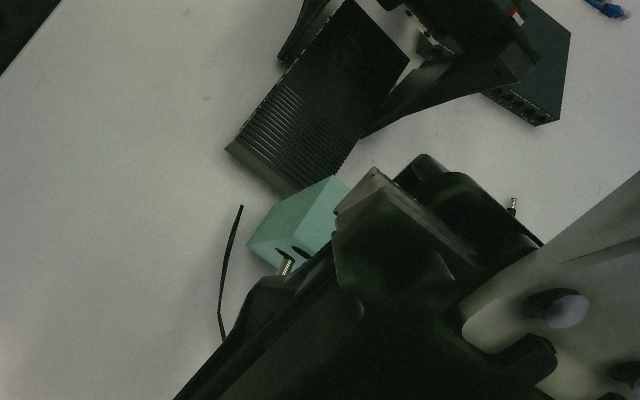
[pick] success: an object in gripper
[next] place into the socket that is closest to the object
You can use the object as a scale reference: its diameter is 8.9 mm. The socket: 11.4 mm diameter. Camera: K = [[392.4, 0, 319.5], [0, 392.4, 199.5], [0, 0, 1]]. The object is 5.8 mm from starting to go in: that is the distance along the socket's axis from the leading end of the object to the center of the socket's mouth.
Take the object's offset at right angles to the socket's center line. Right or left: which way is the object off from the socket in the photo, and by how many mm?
Left, 3.9 mm
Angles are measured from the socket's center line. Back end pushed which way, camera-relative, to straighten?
Away from the camera.
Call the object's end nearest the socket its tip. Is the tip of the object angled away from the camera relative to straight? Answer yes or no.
yes
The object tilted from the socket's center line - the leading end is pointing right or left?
left
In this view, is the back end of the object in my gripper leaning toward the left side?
No
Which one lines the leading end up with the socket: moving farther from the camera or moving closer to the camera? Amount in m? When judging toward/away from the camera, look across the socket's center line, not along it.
Can't tell exactly from this view: probably between 0.0070 m closer and 0.0030 m farther. I'd look again from closer, or from another side.
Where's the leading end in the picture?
(289, 259)
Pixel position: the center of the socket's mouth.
(303, 253)
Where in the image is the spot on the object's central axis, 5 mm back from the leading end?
(285, 269)
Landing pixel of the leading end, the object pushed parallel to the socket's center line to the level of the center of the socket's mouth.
(296, 249)
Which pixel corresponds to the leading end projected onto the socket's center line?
(296, 264)
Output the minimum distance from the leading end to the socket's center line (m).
0.0039
